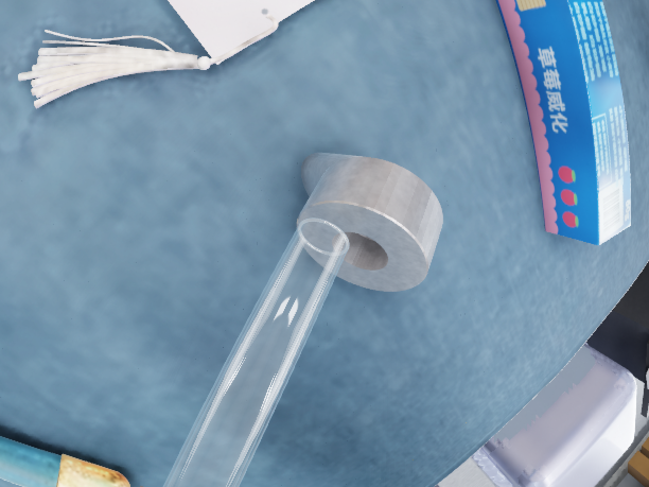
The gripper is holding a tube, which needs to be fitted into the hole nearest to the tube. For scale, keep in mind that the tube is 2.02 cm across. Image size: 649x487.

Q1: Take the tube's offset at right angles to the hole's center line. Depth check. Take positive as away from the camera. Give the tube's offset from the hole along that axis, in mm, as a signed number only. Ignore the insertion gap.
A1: -6.9
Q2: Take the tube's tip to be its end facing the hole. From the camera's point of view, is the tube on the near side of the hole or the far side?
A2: The near side.
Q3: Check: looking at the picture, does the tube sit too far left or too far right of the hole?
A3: Too far left
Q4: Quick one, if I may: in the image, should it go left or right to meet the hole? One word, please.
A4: right
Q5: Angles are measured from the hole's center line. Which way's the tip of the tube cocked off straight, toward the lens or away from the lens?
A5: Away
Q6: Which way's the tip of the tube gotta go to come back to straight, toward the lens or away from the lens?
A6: Toward
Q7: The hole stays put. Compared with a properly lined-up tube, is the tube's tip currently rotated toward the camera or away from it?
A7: The tip is rotated 1.6° away from the camera.
